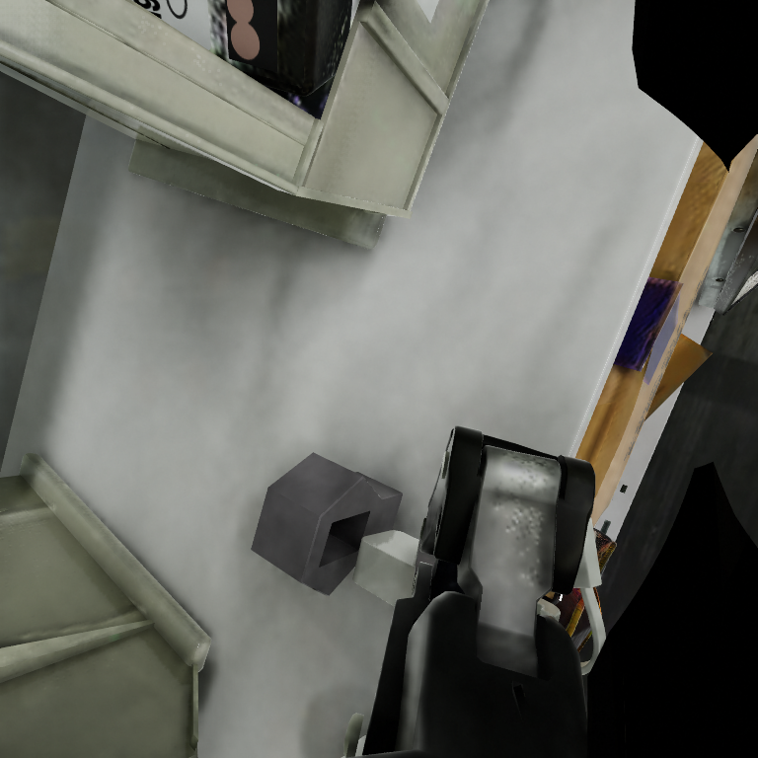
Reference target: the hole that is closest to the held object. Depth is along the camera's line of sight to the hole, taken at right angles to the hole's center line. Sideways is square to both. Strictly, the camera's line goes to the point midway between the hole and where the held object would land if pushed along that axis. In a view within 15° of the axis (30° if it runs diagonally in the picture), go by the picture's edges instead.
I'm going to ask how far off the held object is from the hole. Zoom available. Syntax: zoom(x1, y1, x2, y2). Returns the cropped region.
zoom(290, 490, 430, 630)
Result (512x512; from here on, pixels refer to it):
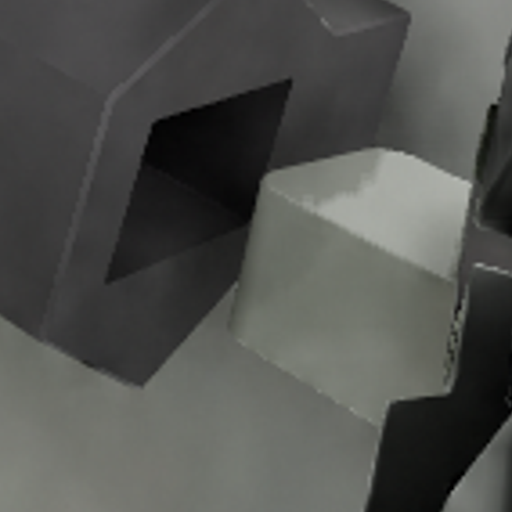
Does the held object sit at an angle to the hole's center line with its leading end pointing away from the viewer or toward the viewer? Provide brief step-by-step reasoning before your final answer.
If it were straight, the held object would be seen about 67° from end-on
It's seen about 58° from end-on
Its rear end leans 67 - 58 = 9° toward the viewer, so its leading end points away from the viewer
Answer: away
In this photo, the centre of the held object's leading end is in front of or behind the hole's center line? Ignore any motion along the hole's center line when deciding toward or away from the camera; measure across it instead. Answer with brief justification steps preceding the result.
Leading end at [302, 229], hole at [204, 175]
Gap along the axis ≈ 6.7 mm
Pushed straight in, it lands at [252, 201]
Its miss has a component of 54.3 px away from the viewer
Scale that way ≈ 4.07 px/mm
Offset = 54.3 / 4.07 = 13.3 mm
Answer: behind
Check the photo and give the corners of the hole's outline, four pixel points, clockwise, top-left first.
[151, 120], [294, 76], [250, 223], [103, 286]
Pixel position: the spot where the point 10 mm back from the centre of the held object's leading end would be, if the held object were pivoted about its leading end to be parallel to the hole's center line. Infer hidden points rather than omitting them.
[380, 273]
